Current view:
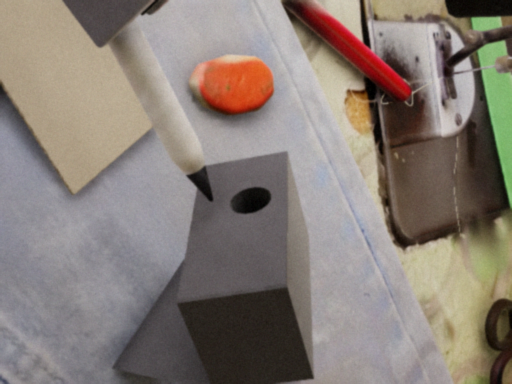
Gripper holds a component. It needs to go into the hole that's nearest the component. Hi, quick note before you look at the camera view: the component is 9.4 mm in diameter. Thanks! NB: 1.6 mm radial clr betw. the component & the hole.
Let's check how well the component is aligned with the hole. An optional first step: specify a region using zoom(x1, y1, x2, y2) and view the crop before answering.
zoom(120, 90, 320, 290)
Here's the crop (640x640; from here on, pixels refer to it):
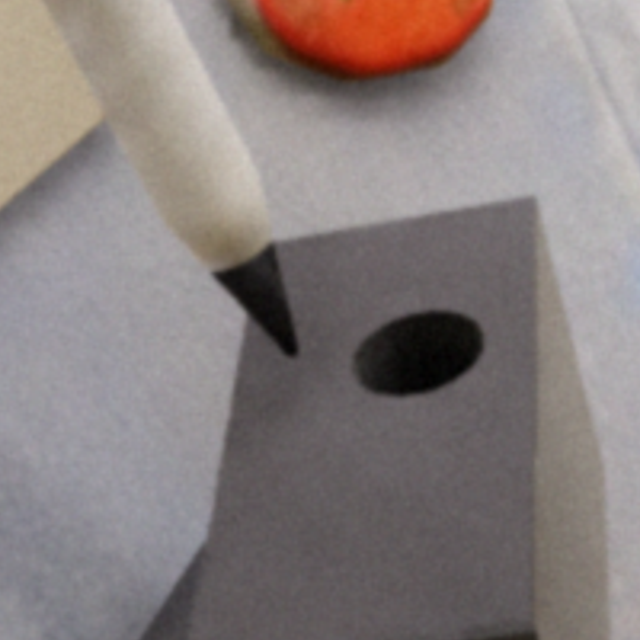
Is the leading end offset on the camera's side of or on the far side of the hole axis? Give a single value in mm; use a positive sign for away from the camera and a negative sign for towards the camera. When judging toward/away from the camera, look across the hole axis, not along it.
-0.5
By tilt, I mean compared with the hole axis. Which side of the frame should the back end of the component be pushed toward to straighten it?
Right
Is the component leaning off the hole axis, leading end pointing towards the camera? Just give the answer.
Yes
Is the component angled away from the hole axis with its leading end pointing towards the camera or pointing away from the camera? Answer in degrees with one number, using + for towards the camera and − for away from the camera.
10.4
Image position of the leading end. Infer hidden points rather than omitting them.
[296, 359]
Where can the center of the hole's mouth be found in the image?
[417, 352]
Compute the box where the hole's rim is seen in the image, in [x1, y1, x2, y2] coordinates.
[352, 310, 483, 396]
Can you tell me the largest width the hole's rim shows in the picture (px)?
135 px
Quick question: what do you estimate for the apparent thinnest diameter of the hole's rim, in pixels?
78 px
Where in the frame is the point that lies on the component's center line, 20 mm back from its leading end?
[198, 175]
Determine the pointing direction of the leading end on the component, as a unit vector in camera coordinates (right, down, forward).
[0.40, 0.81, 0.41]
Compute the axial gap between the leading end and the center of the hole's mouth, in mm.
3.9 mm
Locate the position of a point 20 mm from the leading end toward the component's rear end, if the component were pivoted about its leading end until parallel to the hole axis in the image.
[234, 179]
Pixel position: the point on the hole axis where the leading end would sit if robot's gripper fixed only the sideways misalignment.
[407, 319]
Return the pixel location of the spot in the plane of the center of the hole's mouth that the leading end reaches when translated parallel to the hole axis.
[307, 391]
